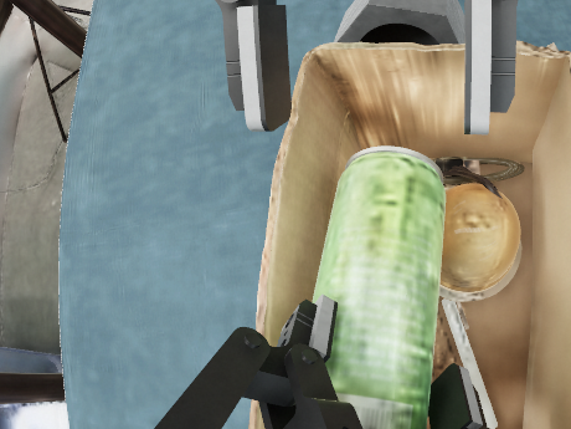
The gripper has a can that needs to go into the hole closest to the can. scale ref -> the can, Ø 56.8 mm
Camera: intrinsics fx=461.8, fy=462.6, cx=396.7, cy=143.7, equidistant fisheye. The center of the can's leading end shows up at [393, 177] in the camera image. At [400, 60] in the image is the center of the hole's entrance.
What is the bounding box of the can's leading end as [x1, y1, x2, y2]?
[345, 146, 443, 203]
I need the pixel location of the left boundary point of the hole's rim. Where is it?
[355, 53]
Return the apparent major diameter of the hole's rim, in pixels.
90 px
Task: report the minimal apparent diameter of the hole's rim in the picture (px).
70 px
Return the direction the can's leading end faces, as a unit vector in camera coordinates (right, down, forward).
[0.11, -0.77, 0.62]
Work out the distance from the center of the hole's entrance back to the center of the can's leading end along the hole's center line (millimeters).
92 mm
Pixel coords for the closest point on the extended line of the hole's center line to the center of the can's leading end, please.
[379, 169]
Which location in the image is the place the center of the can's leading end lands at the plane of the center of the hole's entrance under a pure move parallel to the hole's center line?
[411, 68]
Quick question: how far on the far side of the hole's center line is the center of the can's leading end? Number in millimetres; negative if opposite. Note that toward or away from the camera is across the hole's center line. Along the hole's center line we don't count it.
4
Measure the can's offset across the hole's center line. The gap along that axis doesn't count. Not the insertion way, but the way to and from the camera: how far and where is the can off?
4 mm too far from the camera
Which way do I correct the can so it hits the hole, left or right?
left
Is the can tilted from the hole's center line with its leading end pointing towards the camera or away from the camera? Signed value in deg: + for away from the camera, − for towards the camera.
-2
